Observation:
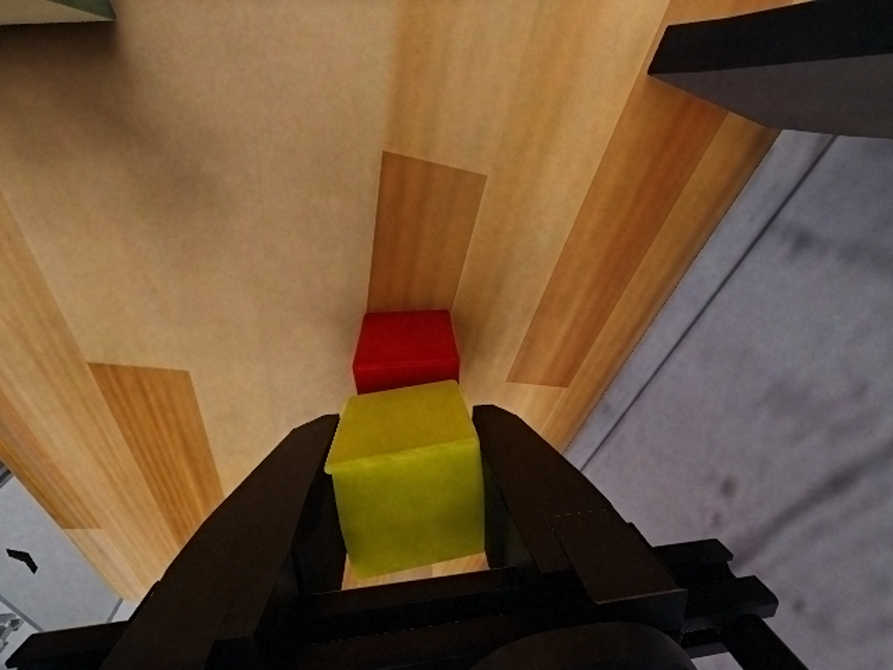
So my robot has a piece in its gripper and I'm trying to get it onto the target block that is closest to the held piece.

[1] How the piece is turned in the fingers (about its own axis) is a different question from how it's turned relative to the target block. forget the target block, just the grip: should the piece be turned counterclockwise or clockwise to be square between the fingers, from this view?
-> clockwise
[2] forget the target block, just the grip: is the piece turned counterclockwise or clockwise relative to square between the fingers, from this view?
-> counterclockwise
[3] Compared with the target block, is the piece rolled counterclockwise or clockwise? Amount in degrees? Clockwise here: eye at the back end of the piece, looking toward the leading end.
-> counterclockwise, 5.3°
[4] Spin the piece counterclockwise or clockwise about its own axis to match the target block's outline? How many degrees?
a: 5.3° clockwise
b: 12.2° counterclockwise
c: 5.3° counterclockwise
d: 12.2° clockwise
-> a
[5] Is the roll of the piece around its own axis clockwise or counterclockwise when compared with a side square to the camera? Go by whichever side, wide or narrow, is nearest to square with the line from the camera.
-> counterclockwise
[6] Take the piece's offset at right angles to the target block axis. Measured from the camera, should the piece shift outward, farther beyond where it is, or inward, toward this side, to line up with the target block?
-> Inward
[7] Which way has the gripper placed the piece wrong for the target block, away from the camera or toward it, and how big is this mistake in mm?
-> Away from the camera, 4.4 mm.
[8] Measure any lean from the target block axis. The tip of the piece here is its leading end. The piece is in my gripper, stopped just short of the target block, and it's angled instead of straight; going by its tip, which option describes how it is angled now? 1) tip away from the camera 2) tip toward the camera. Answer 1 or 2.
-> 1
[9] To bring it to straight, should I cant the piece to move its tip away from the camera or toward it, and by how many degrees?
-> Tip toward the camera, 18.4°
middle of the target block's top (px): (409, 401)
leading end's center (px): (410, 432)
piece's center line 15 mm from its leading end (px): (412, 467)
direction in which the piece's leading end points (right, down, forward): [-0.13, -0.28, 0.95]
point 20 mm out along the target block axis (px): (410, 461)
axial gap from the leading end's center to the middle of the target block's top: 7.7 mm
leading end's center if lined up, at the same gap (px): (410, 422)
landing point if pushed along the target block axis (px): (409, 411)
